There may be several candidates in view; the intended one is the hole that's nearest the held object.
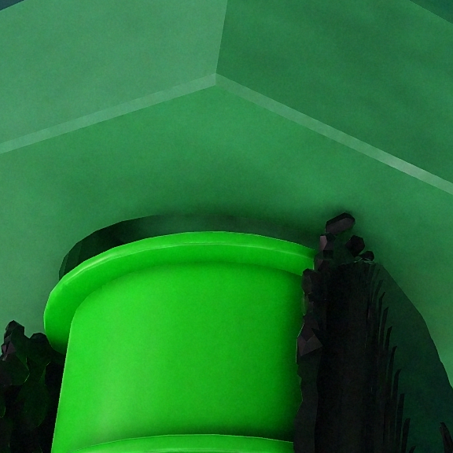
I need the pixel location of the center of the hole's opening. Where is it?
(222, 305)

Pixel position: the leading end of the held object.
(218, 317)

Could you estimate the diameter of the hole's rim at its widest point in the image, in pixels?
332 px

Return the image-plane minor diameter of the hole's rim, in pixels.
157 px

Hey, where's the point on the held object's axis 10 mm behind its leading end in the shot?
(215, 411)

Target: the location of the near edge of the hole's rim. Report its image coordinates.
(234, 215)

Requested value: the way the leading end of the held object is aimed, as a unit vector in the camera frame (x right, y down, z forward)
[0.02, -0.76, 0.65]

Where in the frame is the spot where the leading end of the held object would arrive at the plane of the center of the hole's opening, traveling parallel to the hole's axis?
(222, 284)

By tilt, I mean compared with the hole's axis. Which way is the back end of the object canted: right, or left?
It's canted right.

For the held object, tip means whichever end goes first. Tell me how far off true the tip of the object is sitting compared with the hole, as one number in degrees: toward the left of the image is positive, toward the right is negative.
5°

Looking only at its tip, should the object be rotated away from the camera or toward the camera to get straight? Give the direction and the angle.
Toward the camera, 3°

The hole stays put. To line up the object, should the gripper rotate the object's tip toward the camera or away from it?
Rotate the tip 3° toward the camera.

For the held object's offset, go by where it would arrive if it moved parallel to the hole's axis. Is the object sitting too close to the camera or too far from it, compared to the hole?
Too close

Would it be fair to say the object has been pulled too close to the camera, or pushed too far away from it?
pulled
